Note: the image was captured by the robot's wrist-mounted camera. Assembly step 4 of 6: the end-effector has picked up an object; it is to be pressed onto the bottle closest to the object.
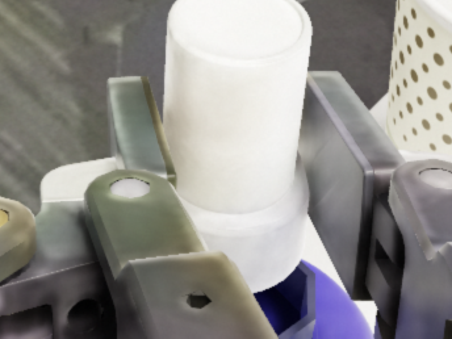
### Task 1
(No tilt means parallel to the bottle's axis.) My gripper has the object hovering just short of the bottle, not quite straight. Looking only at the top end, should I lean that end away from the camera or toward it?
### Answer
Toward the camera.

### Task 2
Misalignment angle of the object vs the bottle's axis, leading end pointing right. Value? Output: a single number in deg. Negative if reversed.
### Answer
0

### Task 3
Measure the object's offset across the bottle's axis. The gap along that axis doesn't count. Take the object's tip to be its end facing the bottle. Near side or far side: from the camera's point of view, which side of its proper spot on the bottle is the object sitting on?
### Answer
Far side

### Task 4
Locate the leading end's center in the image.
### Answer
x=221, y=231

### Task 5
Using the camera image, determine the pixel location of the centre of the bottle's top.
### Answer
x=251, y=288

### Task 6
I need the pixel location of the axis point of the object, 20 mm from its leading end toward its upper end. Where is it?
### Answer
x=228, y=149

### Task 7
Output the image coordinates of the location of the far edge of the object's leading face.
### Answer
x=227, y=174

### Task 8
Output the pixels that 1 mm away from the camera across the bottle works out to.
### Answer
4.9

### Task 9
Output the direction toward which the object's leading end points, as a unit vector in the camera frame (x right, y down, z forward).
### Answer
[0.04, 0.80, 0.59]

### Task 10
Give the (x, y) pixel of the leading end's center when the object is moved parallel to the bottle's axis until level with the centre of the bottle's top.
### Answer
x=220, y=245

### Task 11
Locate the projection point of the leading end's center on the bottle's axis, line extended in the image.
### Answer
x=252, y=273

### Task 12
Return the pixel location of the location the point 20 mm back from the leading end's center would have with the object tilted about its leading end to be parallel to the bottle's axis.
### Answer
x=226, y=157
